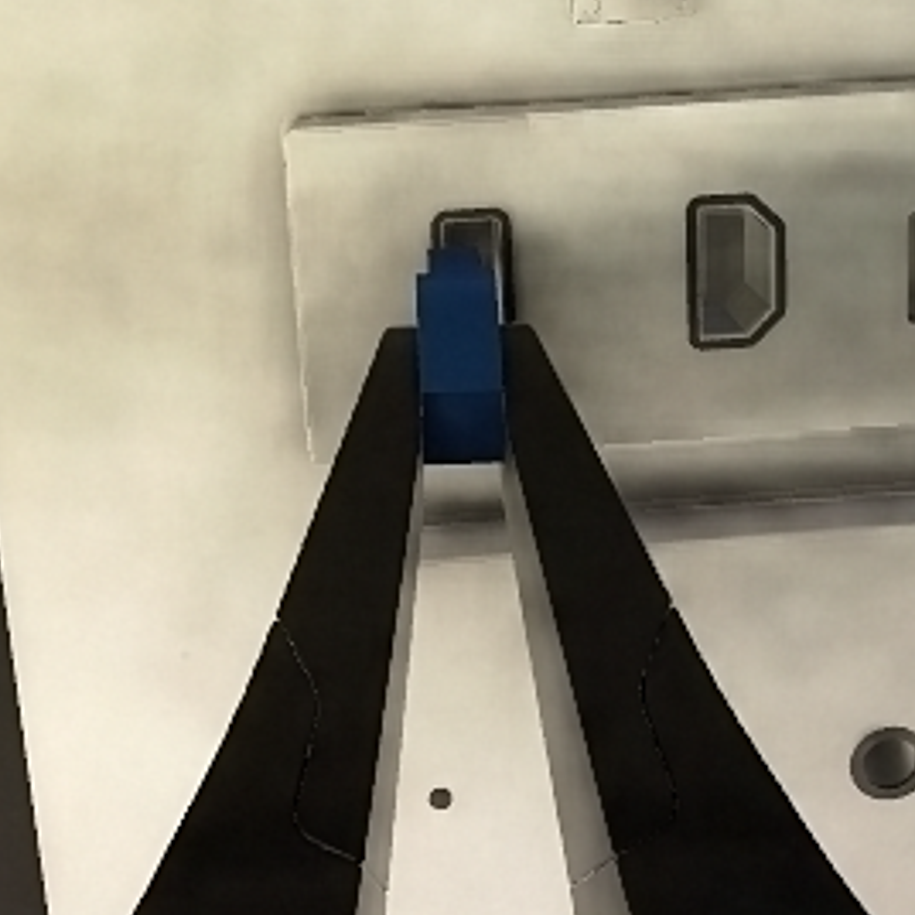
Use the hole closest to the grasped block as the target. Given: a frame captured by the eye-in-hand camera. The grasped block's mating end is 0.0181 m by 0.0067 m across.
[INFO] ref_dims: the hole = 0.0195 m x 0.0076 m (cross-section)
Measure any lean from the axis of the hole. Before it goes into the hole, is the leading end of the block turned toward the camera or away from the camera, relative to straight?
toward
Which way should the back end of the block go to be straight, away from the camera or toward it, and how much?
Toward the camera, 10 degrees.
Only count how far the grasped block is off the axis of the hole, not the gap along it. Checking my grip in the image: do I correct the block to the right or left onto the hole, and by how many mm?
Right, 3.1 mm
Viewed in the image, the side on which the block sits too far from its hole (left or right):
Left
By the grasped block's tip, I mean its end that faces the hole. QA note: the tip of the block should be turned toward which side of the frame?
Left
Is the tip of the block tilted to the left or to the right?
The tip is tilted to the right.
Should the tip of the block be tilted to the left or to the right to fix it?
The tip should be tilted to the left.
